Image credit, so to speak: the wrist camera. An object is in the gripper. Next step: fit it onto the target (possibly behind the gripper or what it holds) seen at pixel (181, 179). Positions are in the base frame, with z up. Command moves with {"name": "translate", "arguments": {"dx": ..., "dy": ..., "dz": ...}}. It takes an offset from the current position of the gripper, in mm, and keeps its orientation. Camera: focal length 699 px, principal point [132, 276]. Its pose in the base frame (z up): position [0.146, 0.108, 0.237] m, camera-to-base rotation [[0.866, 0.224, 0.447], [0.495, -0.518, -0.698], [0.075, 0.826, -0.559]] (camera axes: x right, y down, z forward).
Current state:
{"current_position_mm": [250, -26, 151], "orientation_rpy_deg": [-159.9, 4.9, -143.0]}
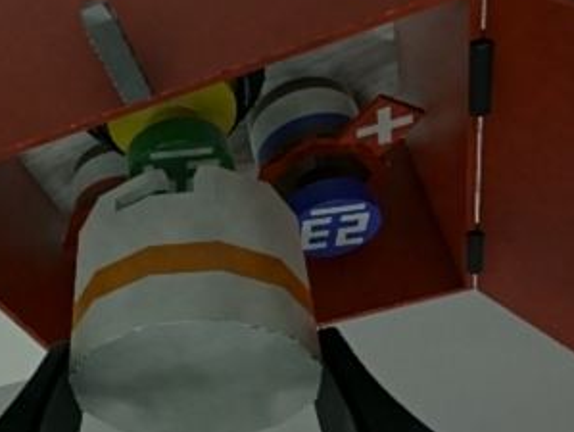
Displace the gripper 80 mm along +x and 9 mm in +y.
{"name": "translate", "arguments": {"dx": 80, "dy": 9, "dz": 0}}
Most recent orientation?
[-159.9, 4.9, -143.0]
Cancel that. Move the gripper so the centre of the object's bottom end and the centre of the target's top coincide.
{"name": "translate", "arguments": {"dx": -2, "dy": 4, "dz": -20}}
